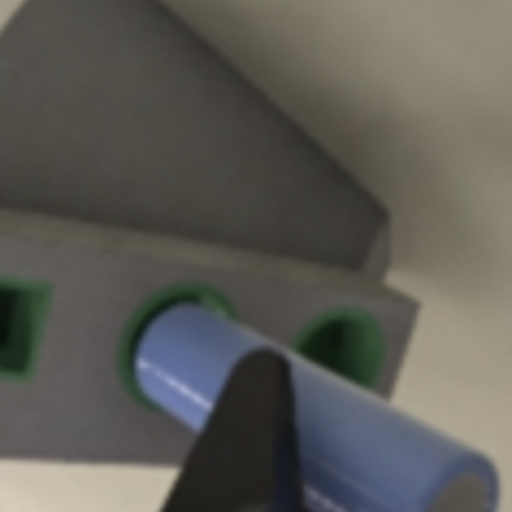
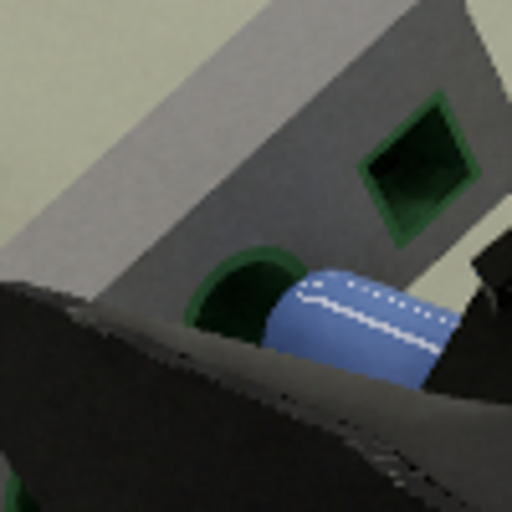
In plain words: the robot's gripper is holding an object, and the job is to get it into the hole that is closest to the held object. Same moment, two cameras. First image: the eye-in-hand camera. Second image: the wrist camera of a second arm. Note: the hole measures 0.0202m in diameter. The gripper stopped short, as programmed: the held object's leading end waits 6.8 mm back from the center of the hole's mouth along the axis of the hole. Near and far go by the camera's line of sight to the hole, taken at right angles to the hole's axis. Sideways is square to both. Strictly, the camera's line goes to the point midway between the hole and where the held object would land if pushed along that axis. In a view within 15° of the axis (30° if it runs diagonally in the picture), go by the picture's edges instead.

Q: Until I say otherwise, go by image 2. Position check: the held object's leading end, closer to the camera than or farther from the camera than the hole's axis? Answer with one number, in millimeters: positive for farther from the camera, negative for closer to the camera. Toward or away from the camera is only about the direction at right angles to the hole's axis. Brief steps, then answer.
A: Image 2: leading end at [311, 326], hole at [248, 328]
Image 1: leading end at [178, 353], hole at [181, 348]
Let g be the gap along the axis, d the offset away from image 2's camera, and s the offset downward in image 2
s ≈ -2.8 mm
In image 2 it looks 7.3 mm out along the axis: 0.75 g + 0.67 d = 7.3
In image 1 it looks 0.2 mm out along the axis: 0.56 g - 0.73 d + 0.39 s = 0.2
Solving: g = 6.7 mm, d = 3.4 mm
So: 3.4
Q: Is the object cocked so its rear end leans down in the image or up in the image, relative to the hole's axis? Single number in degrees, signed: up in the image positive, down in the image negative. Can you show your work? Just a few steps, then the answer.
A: Leading end at [311, 326]
10 mm back along its center line: [368, 349]
If it were straight, that would be at [372, 343]
The difference has a component of 7.5 px down in the image
At about 7.3 px/mm, that's 7.5 / 7.3 = 1.0 mm
Its rear end leans asin(1.0 / 10) = 6° that way, so its leading end points up in the image
So: -6
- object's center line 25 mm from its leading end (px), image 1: [265, 405]
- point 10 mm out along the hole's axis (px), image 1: [206, 369]
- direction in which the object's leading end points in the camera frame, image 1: [-0.60, -0.34, 0.72]
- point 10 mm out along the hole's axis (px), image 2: [305, 345]
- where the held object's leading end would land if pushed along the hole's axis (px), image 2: [272, 315]
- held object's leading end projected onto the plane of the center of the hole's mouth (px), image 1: [161, 339]
